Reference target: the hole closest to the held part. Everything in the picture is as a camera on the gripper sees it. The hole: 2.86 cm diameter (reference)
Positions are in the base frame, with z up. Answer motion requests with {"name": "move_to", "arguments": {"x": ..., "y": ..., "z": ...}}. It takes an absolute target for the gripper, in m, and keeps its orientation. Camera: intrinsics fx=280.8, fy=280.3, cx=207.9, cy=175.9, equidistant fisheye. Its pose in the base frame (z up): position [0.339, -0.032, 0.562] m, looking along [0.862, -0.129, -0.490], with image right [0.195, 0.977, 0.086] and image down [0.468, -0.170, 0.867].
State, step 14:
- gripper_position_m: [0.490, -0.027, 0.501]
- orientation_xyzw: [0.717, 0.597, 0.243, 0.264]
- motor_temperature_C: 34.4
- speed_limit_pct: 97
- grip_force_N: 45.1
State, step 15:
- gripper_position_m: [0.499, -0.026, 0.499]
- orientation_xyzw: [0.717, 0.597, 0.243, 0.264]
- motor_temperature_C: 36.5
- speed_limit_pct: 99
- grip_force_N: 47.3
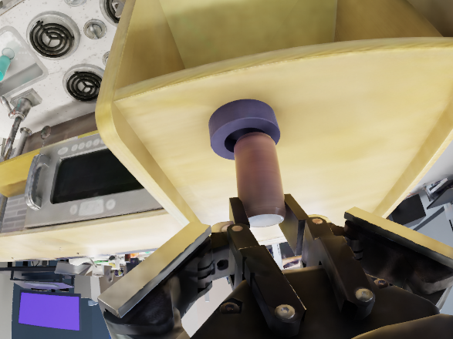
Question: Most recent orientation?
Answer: [0.717, 0.597, 0.243, 0.264]
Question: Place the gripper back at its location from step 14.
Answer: {"name": "move_to", "arguments": {"x": 0.490, "y": -0.027, "z": 0.501}}
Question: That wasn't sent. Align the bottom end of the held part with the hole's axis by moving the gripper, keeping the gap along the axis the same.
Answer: {"name": "move_to", "arguments": {"x": 0.497, "y": -0.031, "z": 0.499}}
